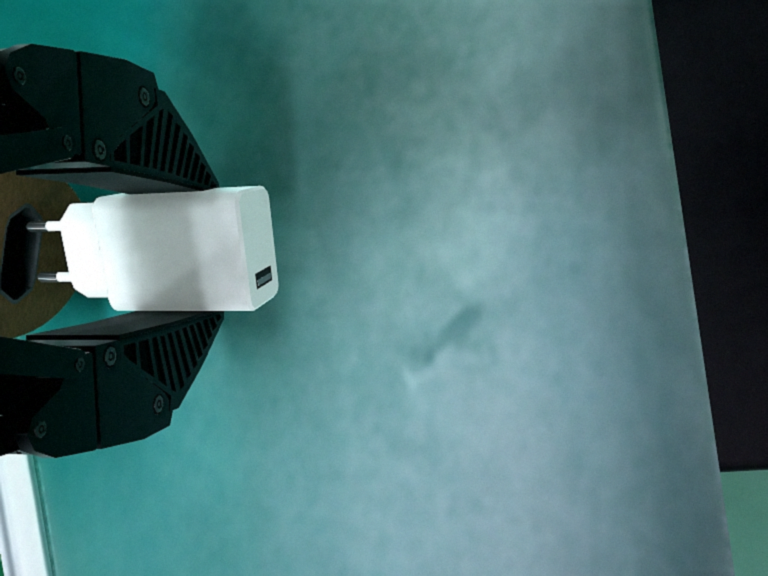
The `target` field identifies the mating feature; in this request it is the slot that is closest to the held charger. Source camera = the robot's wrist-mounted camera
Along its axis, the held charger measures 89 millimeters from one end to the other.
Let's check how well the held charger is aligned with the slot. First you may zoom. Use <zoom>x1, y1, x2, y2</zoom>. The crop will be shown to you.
<zoom>0, 0, 430, 430</zoom>
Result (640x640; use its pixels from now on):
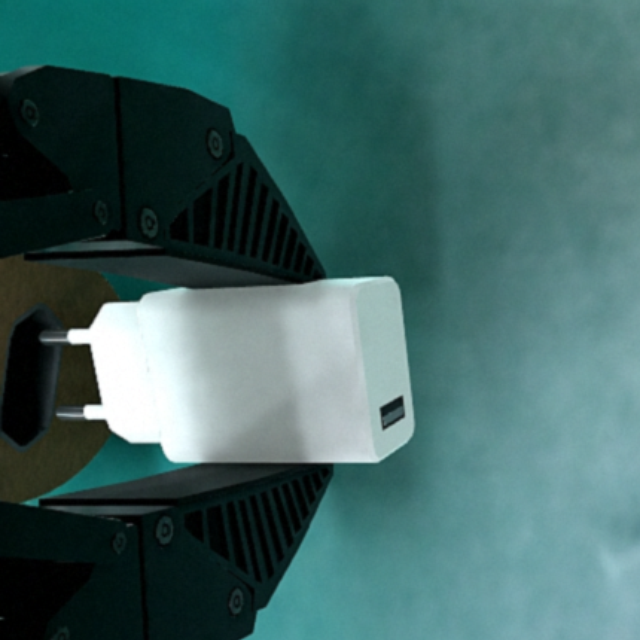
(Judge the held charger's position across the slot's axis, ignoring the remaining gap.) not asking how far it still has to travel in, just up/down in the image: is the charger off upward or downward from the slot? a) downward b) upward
b
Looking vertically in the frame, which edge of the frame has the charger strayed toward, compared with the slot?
The top edge
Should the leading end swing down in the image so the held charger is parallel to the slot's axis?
no
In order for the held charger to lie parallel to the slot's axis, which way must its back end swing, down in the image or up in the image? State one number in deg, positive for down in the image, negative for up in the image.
15
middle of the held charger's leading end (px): [49, 375]
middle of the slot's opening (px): [31, 378]
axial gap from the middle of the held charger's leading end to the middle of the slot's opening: 5.4 mm
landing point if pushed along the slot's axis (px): [32, 370]
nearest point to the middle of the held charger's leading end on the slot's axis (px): [48, 383]
